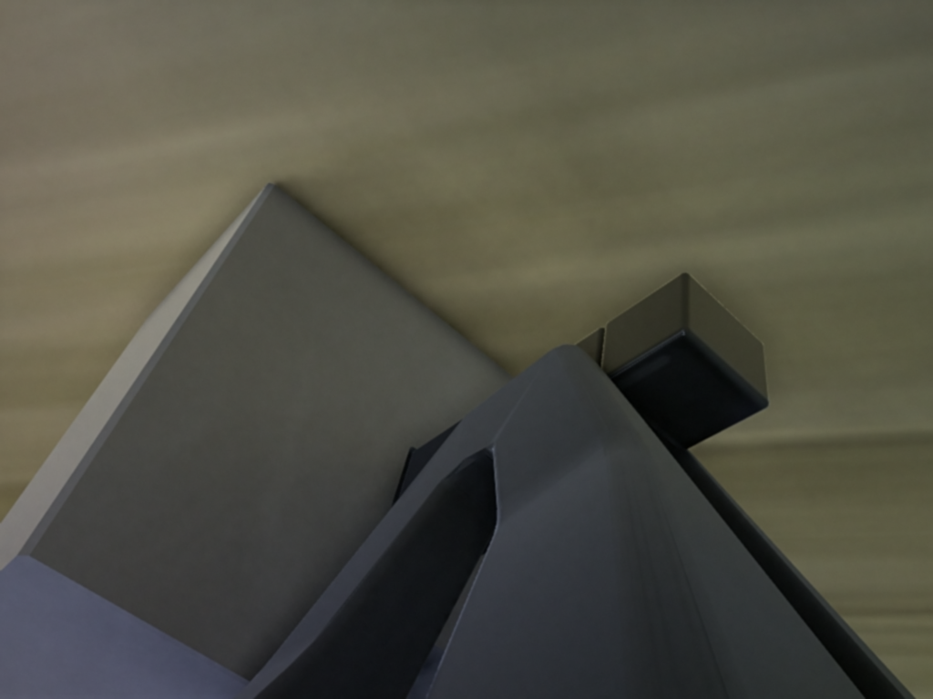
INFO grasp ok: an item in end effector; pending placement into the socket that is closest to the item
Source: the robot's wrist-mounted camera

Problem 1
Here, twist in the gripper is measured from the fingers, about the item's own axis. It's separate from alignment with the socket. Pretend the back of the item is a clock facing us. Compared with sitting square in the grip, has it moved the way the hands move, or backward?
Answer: It has moved backward, 5.1°.
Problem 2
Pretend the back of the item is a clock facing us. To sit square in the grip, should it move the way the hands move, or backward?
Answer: It should move the way the hands move, 5.1°.
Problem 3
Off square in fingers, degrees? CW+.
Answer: -5.1°
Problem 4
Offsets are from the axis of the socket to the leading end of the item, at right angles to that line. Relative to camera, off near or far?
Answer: Near
